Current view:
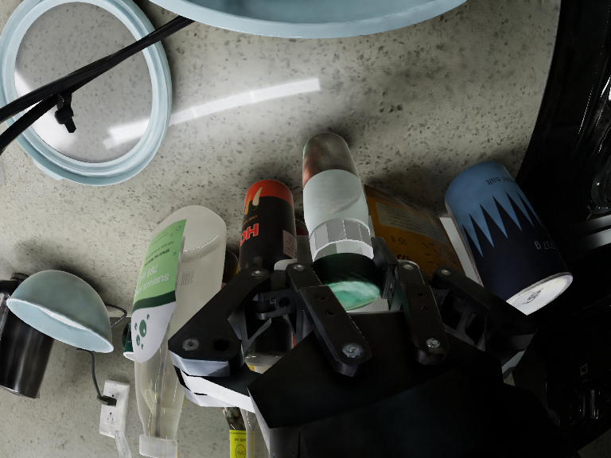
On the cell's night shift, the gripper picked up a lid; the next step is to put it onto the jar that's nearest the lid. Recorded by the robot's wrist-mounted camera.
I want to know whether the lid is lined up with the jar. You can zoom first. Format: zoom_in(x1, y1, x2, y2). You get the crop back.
zoom_in(290, 200, 420, 330)
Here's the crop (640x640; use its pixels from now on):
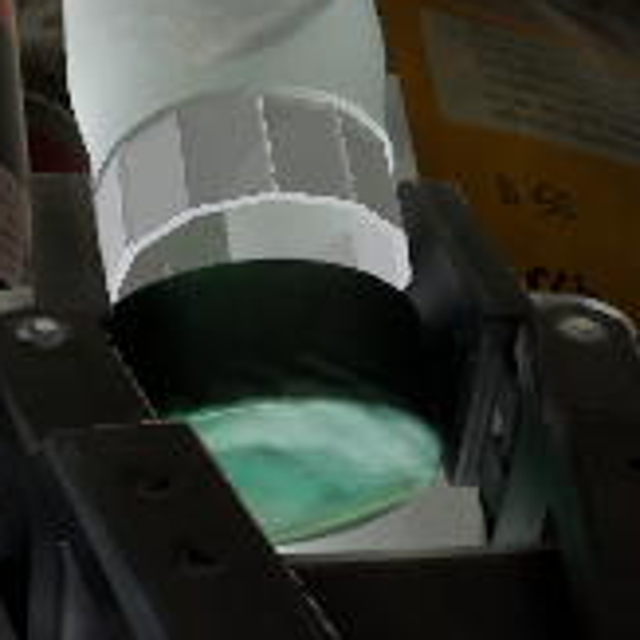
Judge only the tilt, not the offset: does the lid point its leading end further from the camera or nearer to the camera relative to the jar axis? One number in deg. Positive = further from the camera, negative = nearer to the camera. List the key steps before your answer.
Leading end at (251, 352)
10 mm back along its center line: (259, 428)
If it were straight, that would be at (261, 427)
The difference has a component of 0.7 px further from the camera
At about 4.0 px/mm, that's 0.7 / 4.0 = 0.2 mm
Its back end leans asin(0.2 / 10) = 1° that way, so its leading end points nearer to the camera
Answer: -1
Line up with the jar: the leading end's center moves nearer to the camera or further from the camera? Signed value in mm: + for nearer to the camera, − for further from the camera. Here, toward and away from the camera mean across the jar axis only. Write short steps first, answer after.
Leading end at (251, 352), jar at (259, 286)
Gap along the axis ≈ 4.9 mm
Pushed straight on, it lands at (246, 318)
Its miss has a component of 29.1 px further from the camera
Scale that way ≈ 4.54 px/mm
Offset = 29.1 / 4.54 = 6.4 mm
Answer: 6.4
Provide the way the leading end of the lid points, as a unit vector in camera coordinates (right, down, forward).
[-0.03, -0.78, 0.62]
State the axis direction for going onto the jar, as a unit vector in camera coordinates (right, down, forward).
[-0.05, -0.77, 0.64]
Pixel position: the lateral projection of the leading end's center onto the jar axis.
(265, 321)
